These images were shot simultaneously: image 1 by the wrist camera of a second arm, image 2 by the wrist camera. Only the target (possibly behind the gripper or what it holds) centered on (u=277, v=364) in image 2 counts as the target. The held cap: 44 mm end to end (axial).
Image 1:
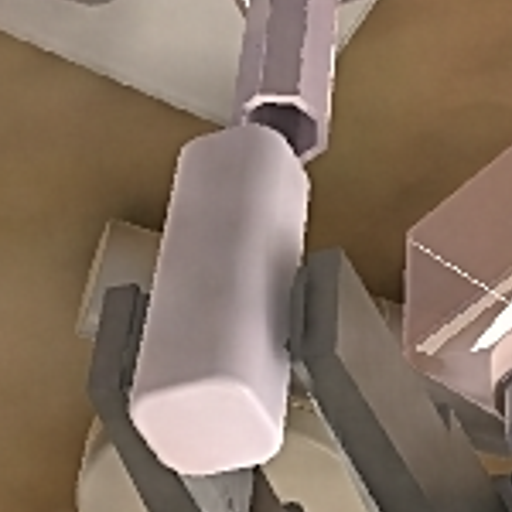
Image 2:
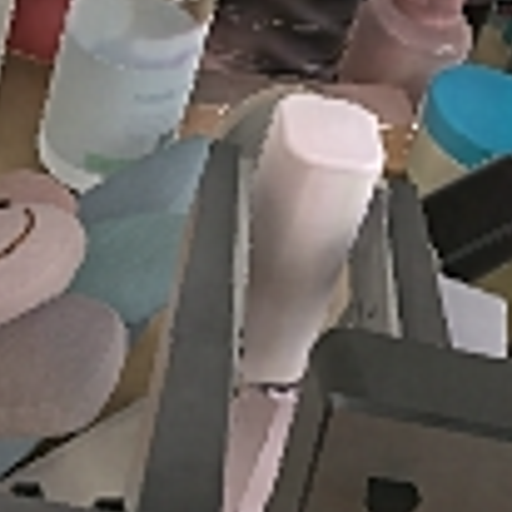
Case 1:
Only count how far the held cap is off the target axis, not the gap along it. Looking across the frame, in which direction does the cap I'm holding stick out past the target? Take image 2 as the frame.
To the left.

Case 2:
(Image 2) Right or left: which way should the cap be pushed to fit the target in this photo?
It should be pushed to the right.

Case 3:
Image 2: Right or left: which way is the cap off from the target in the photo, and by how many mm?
Left, 4.6 mm

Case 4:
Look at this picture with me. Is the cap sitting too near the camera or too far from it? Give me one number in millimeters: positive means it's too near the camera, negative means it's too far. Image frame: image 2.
+2.6 mm
